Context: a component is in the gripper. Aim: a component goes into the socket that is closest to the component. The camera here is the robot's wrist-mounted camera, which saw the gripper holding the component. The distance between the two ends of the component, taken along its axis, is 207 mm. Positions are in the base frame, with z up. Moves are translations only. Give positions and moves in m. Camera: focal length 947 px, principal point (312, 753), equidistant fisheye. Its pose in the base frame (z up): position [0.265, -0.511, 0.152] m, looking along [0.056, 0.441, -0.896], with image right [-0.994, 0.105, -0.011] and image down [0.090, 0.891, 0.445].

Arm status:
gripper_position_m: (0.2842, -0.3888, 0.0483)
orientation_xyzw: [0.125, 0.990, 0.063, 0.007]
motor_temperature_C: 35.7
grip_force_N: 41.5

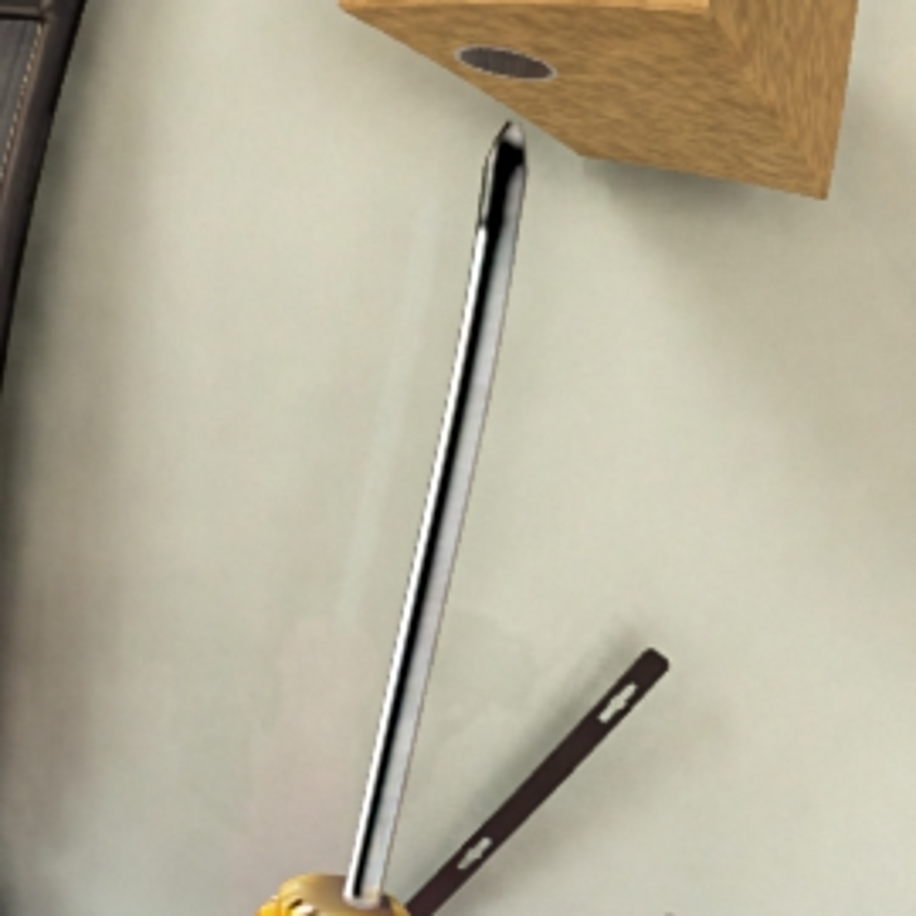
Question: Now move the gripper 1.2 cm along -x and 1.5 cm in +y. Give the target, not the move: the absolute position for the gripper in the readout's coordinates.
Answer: (0.2722, -0.3738, 0.0483)
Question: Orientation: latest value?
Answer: [0.125, 0.990, 0.063, 0.007]
